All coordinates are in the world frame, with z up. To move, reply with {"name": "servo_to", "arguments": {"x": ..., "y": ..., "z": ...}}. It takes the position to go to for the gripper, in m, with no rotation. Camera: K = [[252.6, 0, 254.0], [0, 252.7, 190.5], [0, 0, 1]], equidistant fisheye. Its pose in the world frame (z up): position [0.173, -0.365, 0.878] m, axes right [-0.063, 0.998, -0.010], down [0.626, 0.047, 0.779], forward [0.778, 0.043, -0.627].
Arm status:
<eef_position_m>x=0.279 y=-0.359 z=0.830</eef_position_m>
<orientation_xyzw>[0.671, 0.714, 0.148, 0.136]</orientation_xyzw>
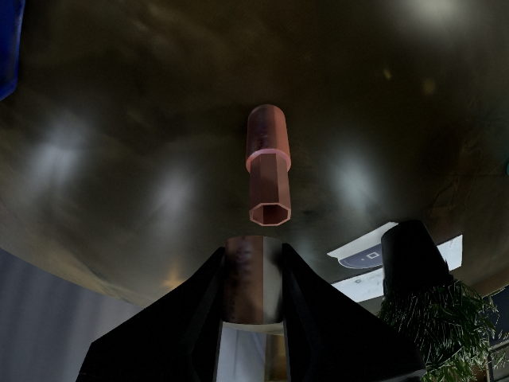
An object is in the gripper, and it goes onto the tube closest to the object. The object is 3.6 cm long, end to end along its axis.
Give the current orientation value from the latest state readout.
[0.671, 0.714, 0.148, 0.136]
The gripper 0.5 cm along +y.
{"name": "servo_to", "arguments": {"x": 0.279, "y": -0.354, "z": 0.830}}
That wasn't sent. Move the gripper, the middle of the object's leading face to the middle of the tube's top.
{"name": "servo_to", "arguments": {"x": 0.275, "y": -0.352, "z": 0.817}}
